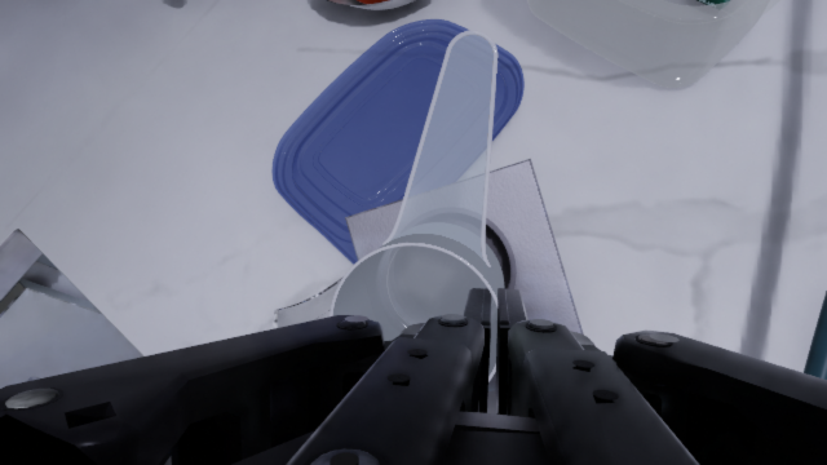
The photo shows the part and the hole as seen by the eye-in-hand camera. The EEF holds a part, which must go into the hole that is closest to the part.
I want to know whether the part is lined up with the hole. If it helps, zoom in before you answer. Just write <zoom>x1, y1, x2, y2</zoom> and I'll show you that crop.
<zoom>340, 130, 580, 370</zoom>
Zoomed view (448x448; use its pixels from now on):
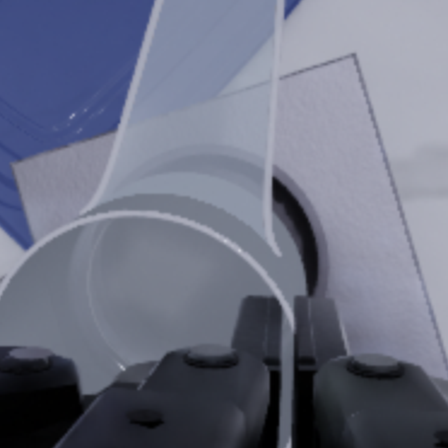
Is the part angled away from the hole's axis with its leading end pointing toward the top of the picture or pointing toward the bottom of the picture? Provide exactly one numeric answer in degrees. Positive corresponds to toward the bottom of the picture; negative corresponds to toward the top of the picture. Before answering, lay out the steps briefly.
Leading end at [186, 288]
30 mm back along its center line: [159, 337]
If it were straight, that would be at [158, 318]
The difference has a component of 18.4 px toward the bottom of the picture
At about 6.22 px/mm, that's 18.4 / 6.22 = 3.0 mm
Its back end leans asin(3.0 / 30) = 6° that way, so its leading end points toward the top of the picture
Answer: -6
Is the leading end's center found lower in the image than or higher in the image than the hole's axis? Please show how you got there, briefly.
Leading end at [186, 288], hole at [207, 264]
Gap along the axis ≈ 22.0 mm
Pushed straight in, it lands at [201, 271]
Its miss has a component of 7.6 px toward the bottom of the picture
Scale that way ≈ 4.69 px/mm
Offset = 7.6 / 4.69 = 1.6 mm
Answer: lower
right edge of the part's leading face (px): [304, 292]
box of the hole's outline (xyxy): [100, 153, 318, 372]
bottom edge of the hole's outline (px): [206, 372]
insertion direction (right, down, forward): [0.20, -0.06, 0.98]
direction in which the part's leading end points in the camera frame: [0.19, -0.16, 0.97]
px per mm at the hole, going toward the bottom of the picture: 4.7
